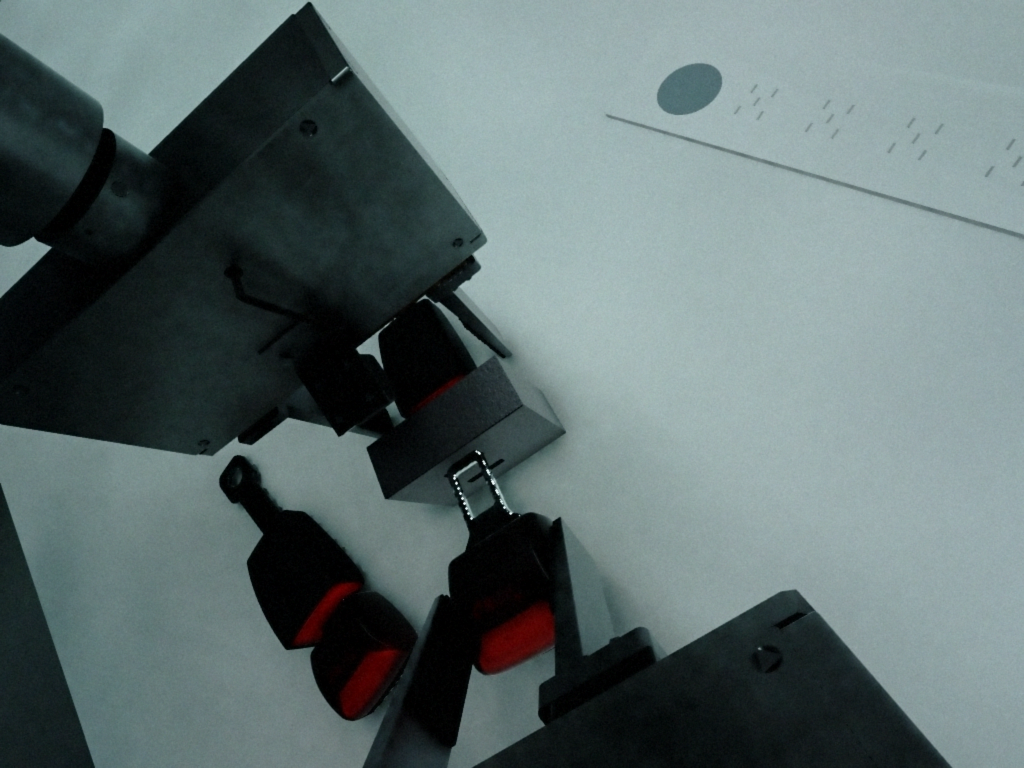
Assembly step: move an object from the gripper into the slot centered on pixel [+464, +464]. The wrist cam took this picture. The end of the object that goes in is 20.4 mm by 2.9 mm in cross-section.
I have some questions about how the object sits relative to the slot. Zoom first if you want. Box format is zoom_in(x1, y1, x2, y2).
zoom_in(330, 380, 580, 630)
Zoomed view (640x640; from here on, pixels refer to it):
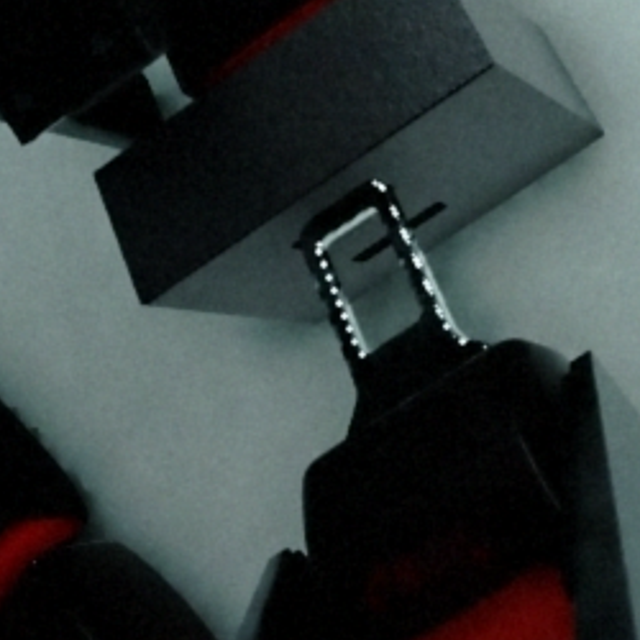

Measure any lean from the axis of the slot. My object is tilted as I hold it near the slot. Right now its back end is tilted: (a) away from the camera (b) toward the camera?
b

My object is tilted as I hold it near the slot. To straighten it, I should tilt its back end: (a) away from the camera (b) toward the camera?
a

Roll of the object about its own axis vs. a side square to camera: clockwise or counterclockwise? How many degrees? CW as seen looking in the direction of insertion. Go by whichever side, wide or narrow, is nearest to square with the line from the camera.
counterclockwise, 23°

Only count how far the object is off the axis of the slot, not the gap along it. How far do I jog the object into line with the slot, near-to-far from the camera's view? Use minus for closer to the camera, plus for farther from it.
+15.8 mm

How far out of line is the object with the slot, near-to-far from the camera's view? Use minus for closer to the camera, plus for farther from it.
-15.8 mm

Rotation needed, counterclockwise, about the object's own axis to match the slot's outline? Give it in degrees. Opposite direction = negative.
0

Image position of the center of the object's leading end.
(339, 202)

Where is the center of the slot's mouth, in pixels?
(343, 217)

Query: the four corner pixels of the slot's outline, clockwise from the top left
(288, 247), (383, 182), (397, 187), (304, 250)

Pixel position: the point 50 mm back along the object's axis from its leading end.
(446, 455)

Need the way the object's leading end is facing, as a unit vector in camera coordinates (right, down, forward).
[-0.40, -0.74, 0.53]

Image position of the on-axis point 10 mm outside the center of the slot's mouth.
(363, 261)

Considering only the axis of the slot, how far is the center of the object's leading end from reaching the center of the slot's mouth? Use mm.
3.0 mm

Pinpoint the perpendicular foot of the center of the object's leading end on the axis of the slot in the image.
(349, 230)

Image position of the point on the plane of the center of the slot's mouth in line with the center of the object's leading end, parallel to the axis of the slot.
(333, 188)

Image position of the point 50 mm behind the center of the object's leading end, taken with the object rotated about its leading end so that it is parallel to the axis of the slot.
(458, 456)

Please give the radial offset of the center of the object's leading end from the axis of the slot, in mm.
15.8 mm
